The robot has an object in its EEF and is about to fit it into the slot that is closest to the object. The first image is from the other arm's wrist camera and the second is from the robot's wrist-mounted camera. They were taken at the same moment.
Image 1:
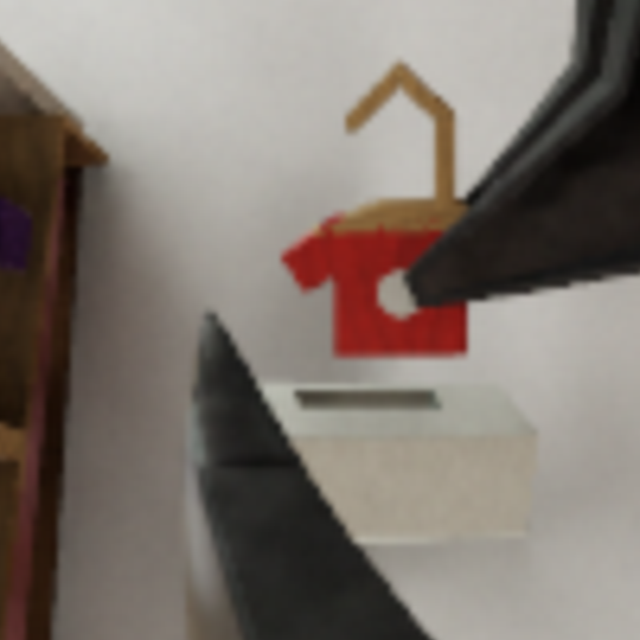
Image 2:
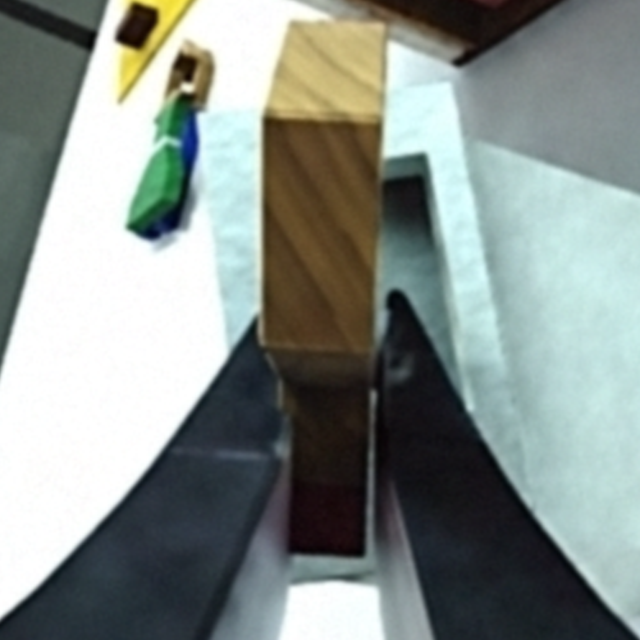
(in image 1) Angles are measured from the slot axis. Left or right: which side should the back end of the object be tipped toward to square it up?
Right
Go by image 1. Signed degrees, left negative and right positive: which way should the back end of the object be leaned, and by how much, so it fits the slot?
+5°
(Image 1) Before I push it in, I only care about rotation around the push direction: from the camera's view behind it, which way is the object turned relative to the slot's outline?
Clockwise
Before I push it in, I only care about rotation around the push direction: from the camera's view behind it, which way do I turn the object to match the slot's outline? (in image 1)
Counterclockwise
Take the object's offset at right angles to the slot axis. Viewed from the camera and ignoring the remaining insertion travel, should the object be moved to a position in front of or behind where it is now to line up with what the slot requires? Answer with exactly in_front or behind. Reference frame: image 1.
behind
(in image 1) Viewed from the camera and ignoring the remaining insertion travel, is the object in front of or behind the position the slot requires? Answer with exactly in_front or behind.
in_front
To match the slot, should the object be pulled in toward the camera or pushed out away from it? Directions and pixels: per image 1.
Pushed out
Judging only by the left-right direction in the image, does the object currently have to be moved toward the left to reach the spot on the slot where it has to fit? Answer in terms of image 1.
Yes
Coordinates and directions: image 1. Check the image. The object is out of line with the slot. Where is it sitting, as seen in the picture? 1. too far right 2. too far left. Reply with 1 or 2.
1
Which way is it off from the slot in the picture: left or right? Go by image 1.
Right
